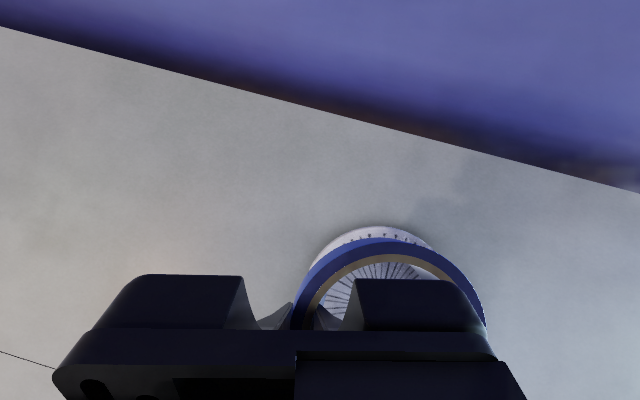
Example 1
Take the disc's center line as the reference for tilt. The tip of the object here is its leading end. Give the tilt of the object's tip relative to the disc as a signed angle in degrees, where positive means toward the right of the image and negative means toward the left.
-4°
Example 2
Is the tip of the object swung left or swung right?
It's swung left.
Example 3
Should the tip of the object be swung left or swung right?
It should be swung right.
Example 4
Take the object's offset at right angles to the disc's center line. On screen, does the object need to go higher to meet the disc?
Yes
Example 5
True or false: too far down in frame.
True
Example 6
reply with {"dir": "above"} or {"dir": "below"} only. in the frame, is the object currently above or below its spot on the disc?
{"dir": "below"}
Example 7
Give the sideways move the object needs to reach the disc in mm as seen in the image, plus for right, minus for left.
+6.1 mm
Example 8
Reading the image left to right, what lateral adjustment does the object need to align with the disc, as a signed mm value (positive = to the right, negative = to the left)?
+6.1 mm
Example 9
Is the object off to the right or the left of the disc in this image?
The left
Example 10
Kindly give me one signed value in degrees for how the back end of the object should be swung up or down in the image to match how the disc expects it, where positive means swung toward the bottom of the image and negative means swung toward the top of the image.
-5°
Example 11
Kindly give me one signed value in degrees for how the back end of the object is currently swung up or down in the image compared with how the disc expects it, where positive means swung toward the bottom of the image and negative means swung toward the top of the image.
+5°
